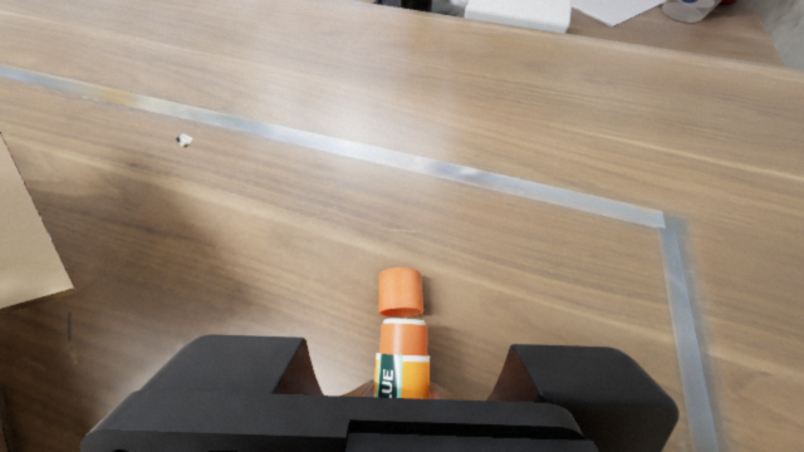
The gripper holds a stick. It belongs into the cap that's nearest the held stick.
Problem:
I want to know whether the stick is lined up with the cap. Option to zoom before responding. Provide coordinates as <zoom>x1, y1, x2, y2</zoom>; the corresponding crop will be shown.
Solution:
<zoom>350, 270, 480, 400</zoom>
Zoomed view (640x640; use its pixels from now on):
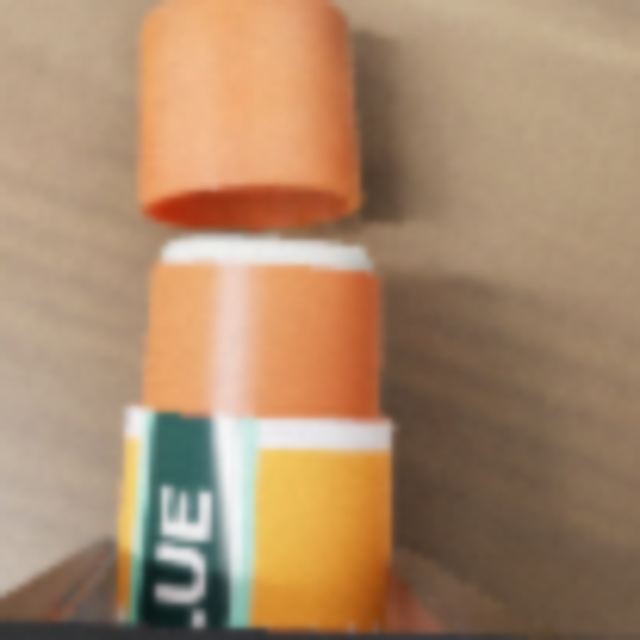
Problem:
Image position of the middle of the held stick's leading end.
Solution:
(267, 247)
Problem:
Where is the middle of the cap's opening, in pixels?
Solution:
(251, 209)
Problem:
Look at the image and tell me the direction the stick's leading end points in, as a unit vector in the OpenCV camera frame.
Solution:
[0.05, -0.92, 0.40]
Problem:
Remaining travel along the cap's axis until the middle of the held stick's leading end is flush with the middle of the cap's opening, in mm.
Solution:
7.6 mm
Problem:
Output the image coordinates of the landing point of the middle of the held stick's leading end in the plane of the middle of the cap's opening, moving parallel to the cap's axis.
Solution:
(265, 177)
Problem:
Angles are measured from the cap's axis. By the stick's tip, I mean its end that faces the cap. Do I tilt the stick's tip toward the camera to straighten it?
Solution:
No.
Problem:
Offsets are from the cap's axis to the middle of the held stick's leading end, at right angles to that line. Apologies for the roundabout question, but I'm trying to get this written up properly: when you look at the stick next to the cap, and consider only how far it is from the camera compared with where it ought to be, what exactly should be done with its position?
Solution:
Move it farther from the camera
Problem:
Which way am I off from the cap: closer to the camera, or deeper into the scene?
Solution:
Closer to the camera.
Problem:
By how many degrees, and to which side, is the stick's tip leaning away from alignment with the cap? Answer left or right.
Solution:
5 degrees, right
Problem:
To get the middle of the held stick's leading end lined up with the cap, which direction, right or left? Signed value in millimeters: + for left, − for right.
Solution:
+1.8
